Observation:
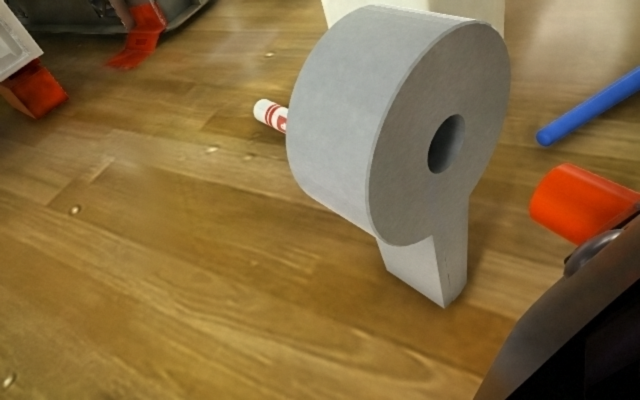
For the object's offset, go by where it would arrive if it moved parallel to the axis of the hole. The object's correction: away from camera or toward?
Away from the camera.
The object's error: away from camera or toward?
Toward the camera.
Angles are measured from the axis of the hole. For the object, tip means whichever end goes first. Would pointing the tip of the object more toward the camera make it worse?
No
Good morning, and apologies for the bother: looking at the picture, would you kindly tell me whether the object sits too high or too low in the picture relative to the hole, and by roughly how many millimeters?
Too low, by 1.5 mm
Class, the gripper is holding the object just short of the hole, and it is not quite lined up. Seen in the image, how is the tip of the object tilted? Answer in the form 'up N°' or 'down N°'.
up 4°
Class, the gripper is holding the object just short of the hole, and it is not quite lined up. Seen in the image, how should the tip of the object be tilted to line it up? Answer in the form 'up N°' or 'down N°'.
down 4°
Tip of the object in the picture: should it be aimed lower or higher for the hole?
lower
